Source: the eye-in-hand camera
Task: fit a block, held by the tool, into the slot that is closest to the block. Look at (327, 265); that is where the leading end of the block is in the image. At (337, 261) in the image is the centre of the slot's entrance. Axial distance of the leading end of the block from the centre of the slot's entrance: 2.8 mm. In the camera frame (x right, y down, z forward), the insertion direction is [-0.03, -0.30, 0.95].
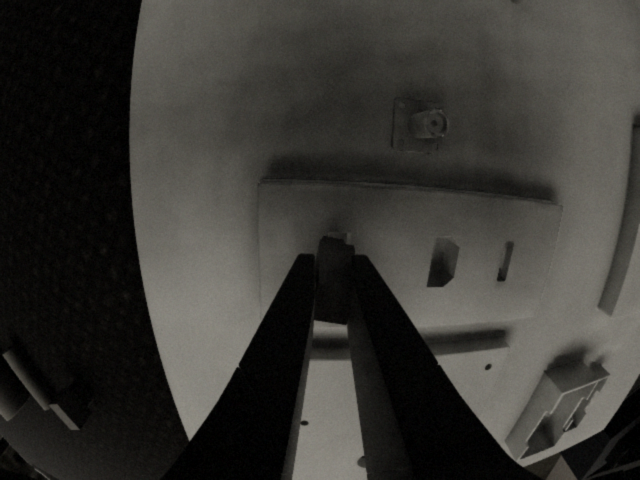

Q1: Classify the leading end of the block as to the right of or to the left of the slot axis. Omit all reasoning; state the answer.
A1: left
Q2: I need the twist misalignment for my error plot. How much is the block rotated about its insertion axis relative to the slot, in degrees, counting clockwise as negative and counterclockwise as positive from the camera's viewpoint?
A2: -9°
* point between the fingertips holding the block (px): (327, 267)
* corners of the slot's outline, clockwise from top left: (327, 232), (351, 232), (347, 289), (324, 288)
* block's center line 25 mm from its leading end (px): (332, 303)
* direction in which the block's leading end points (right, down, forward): [-0.03, -0.28, 0.96]
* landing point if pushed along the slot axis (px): (326, 262)
